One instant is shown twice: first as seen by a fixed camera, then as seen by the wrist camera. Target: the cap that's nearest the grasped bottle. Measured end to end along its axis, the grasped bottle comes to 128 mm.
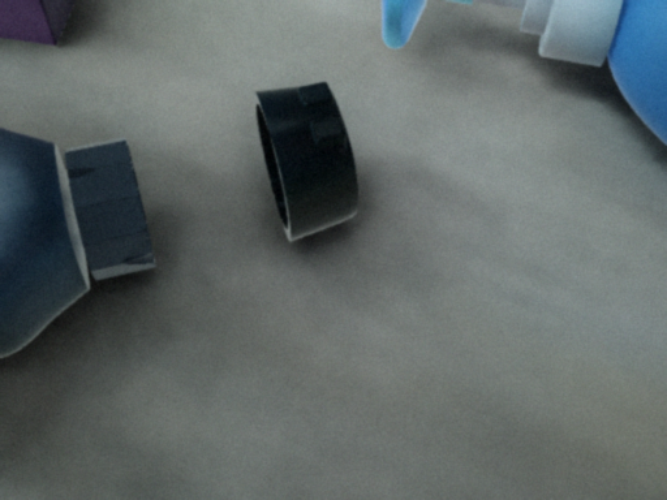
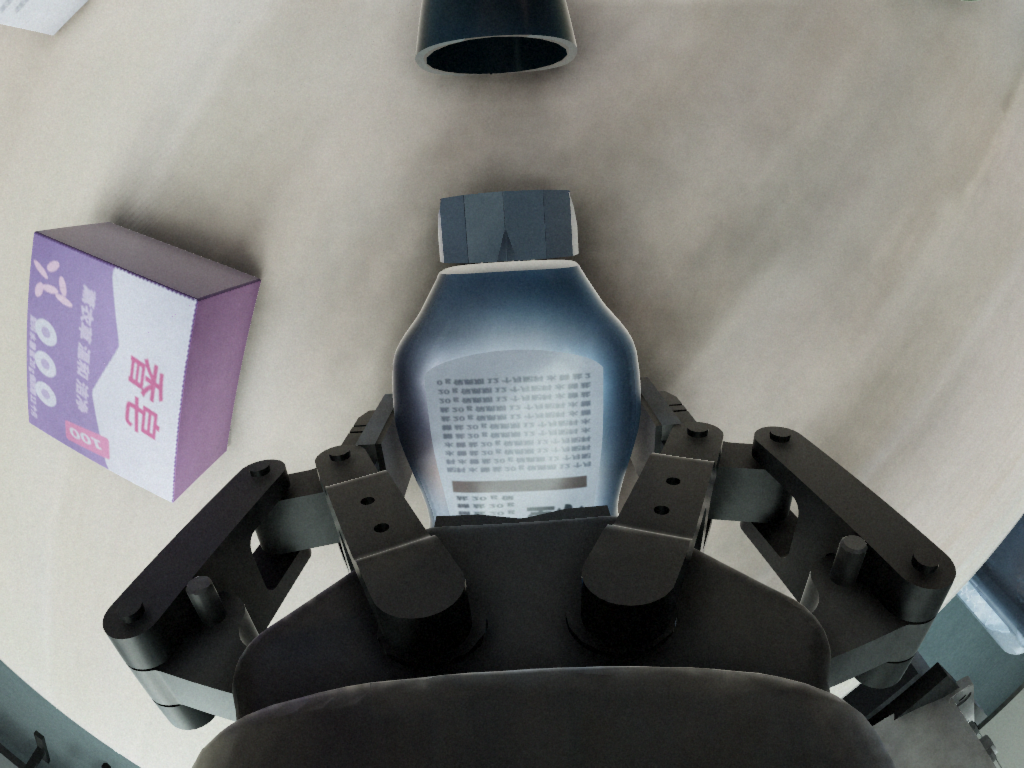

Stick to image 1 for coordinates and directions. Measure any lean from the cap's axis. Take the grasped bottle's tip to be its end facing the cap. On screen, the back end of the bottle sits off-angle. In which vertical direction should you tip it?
Down
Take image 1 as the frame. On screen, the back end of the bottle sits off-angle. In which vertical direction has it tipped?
Up
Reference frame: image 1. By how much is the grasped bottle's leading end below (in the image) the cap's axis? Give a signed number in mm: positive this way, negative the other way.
1.2
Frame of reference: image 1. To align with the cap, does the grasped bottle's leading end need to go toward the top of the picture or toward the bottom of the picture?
up
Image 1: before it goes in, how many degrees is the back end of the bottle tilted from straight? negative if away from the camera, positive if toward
+3°
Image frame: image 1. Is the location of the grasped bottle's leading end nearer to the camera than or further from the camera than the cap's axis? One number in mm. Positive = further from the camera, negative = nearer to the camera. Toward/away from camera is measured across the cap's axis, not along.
1.6
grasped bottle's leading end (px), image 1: (141, 202)
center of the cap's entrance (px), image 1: (272, 166)
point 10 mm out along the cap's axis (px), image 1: (235, 175)
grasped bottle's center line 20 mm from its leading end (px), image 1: (65, 217)
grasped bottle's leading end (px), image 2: (505, 194)
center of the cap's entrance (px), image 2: (496, 57)
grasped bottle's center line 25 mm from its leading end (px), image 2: (510, 291)
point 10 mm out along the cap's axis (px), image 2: (498, 94)
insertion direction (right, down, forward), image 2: [-0.06, -0.93, -0.35]
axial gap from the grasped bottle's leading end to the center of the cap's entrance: 35.8 mm
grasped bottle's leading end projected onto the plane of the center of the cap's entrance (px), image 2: (497, 59)
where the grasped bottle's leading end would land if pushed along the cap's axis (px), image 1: (272, 171)
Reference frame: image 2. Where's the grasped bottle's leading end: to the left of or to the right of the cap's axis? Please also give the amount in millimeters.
right, 0.1 mm
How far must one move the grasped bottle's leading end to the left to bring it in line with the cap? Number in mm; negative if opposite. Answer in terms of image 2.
0.1
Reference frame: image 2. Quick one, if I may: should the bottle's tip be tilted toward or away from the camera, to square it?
Toward
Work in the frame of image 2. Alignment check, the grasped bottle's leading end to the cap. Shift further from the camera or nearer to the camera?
nearer
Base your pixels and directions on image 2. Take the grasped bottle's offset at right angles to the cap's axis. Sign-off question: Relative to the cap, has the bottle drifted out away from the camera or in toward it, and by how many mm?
Out away from the camera, 2.0 mm
